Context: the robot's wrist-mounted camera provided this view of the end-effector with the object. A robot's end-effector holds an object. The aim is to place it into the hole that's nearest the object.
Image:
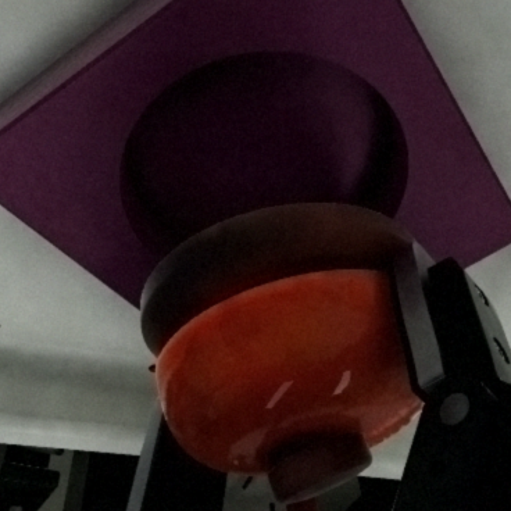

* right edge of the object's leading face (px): (421, 267)
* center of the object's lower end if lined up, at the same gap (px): (277, 234)
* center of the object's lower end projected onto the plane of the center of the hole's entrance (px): (277, 246)
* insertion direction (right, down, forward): [-0.15, -0.58, 0.80]

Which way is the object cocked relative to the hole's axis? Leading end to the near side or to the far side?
near side

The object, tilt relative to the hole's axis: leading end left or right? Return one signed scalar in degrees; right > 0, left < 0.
-1

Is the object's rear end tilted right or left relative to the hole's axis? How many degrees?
right, 1 deg

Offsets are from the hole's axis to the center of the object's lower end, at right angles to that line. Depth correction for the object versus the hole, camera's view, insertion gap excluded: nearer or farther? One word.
nearer

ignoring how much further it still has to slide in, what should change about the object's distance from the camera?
make it closer
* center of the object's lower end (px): (285, 295)
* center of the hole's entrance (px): (268, 188)
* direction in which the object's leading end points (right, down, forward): [-0.19, -0.74, 0.65]
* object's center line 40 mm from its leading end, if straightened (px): (310, 437)
